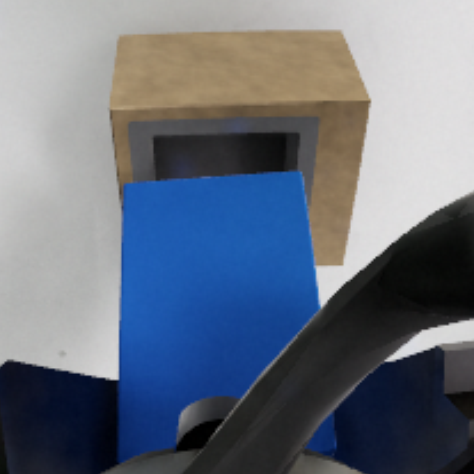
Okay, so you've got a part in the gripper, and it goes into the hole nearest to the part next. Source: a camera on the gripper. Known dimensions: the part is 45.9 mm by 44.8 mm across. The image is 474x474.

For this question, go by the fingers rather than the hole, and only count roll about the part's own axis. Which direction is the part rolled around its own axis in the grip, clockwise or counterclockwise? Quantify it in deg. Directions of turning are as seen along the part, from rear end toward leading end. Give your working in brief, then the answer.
Across its leading end, its midline runs from (135, 231) to (298, 219)
Square in the fingers, that would run from (135, 230) to (298, 220)
So it's rolled about 1° counterclockwise
=> counterclockwise, 1 degree

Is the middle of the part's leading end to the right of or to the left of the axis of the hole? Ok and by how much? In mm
left, 2.7 mm

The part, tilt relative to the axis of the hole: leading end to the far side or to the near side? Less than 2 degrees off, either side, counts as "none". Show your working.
Leading end at (216, 225)
30 mm back along its center line: (222, 325)
If it were straight, that would be at (222, 310)
The difference has a component of 18.1 px to the far side
At about 2.52 px/mm, that's 18.1 / 2.52 = 7.2 mm
Its rear end leans asin(7.2 / 30) = 14° that way, so its leading end points to the near side
=> near side

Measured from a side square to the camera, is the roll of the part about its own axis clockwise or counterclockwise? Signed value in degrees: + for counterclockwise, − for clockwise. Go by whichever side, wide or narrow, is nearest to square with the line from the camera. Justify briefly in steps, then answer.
Across its leading end, its midline runs from (135, 231) to (298, 219)
Square to the camera, that would run from (135, 230) to (298, 220)
So it's rolled about 1° counterclockwise
=> 1

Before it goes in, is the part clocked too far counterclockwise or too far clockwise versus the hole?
counterclockwise

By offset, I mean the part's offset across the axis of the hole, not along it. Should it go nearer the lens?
No

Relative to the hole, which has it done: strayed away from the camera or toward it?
toward
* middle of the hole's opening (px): (223, 193)
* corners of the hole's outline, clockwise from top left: (147, 136), (300, 131), (289, 243), (156, 247)
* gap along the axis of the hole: 29.3 mm
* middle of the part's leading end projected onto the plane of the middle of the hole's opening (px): (212, 159)
